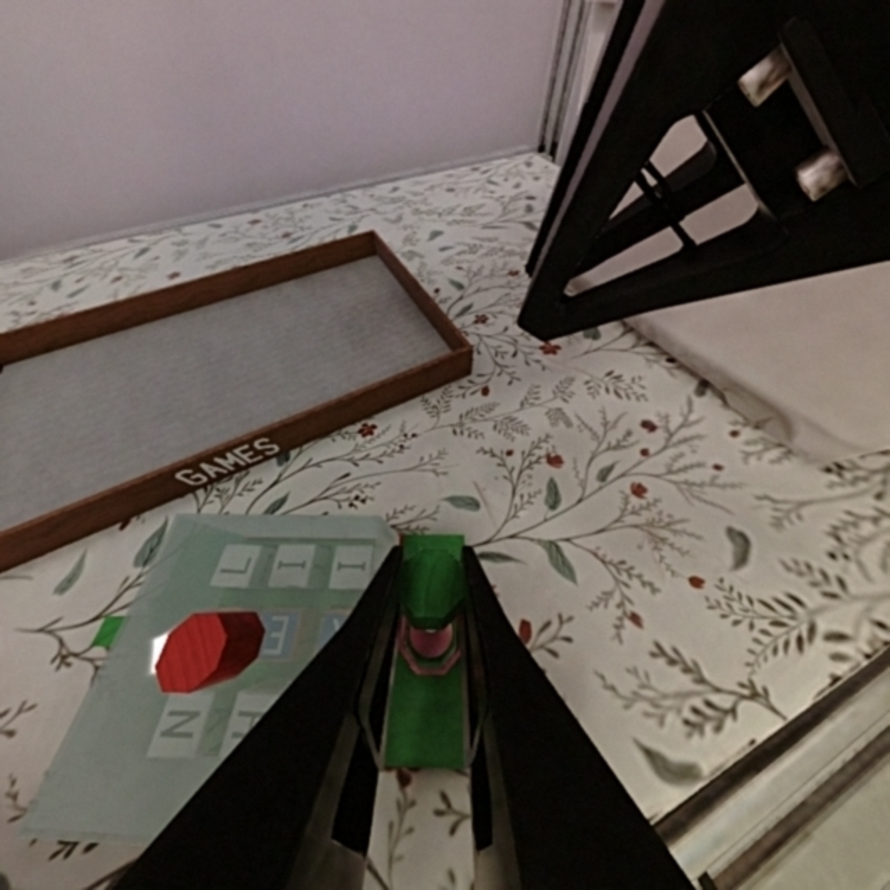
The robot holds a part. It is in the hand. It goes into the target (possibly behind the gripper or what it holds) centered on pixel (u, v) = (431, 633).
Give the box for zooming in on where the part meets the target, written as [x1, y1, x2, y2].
[290, 520, 580, 810]
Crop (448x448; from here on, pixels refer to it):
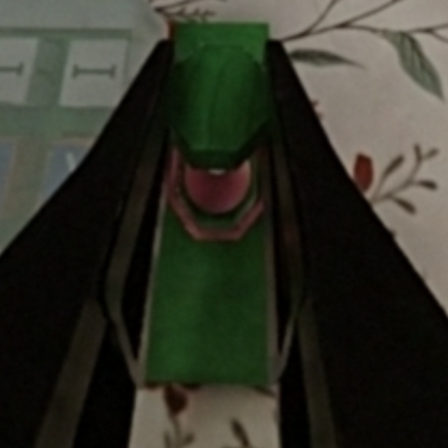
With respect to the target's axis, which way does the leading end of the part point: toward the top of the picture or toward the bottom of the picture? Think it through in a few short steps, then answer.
Leading end at (217,185)
50 mm back along its center line: (217,119)
If it were straight, that would be at (198,216)
The difference has a component of 96.2 px toward the top of the picture
At about 5.53 px/mm, that's 96.2 / 5.53 = 17.4 mm
Its back end leans asin(17.4 / 50) = 20° that way, so its leading end points toward the bottom of the picture
So: Down
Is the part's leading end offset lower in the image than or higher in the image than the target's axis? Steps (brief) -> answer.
Leading end at (217,185), target at (218,175)
Gap along the axis ≈ 7.0 mm
Pushed straight in, it lands at (219,183)
Its miss has a component of 7.2 px toward the bottom of the picture
Scale that way ≈ 3.78 px/mm
Offset = 7.2 / 3.78 = 1.9 mm
So: Lower
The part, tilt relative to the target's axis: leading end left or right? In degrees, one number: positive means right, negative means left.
-4
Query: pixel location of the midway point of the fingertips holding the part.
(219,62)
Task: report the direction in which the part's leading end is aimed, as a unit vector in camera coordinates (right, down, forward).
[-0.03, 0.76, 0.64]
